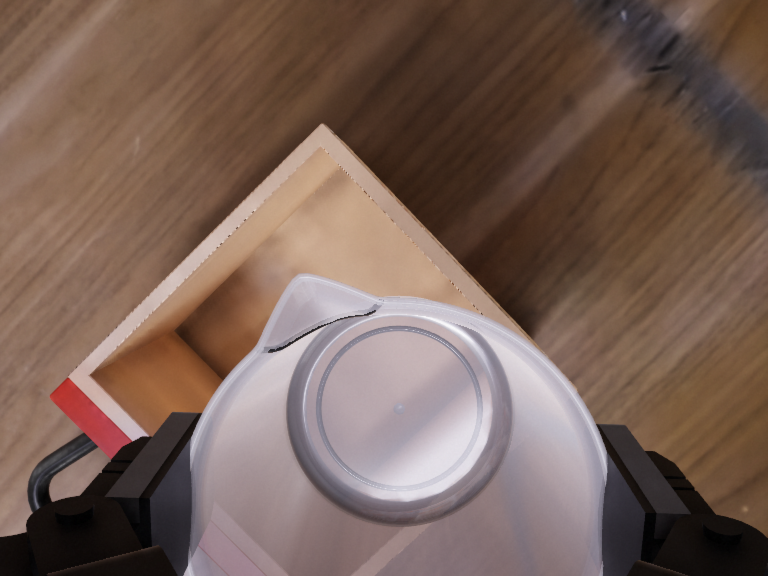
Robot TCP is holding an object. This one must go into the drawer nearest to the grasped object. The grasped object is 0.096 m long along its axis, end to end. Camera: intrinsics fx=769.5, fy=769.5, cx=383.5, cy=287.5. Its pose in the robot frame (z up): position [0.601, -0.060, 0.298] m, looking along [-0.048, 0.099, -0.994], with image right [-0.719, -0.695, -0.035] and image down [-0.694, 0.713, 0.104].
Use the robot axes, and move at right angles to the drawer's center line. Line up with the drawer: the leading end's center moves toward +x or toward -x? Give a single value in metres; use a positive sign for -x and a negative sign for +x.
-0.0216

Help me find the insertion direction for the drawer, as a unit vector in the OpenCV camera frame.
[0.03, -0.10, 0.99]

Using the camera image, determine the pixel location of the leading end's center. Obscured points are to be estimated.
[399, 408]

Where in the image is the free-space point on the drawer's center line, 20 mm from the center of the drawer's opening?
[311, 398]

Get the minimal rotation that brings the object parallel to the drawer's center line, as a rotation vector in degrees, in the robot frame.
[-3, -2, 0]

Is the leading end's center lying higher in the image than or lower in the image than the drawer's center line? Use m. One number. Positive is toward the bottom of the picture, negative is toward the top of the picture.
0.0054

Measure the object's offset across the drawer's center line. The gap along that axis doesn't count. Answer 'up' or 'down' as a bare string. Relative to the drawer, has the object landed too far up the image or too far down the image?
down

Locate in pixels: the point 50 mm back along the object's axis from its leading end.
[397, 450]

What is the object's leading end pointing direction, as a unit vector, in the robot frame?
[-0.04, 0.05, -1.00]

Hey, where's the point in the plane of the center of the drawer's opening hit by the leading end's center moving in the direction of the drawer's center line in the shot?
[399, 400]

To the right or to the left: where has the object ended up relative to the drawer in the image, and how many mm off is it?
To the right, 24.8 mm

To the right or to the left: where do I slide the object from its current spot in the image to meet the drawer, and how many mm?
To the left, 24.8 mm

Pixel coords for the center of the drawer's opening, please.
[319, 382]

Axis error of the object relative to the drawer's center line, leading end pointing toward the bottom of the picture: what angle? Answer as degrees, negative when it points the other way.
4

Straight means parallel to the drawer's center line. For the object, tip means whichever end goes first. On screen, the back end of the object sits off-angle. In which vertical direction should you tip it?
Down

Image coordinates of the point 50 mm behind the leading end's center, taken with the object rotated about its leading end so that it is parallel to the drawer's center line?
[395, 464]

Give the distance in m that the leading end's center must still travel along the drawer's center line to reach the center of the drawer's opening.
Unclear from nearly end-on: roughly 0.0000 to 0.0190 m. A look from the side would settle it.

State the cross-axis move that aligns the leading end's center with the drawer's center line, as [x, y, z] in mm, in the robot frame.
[21.6, 13.3, 0.0]
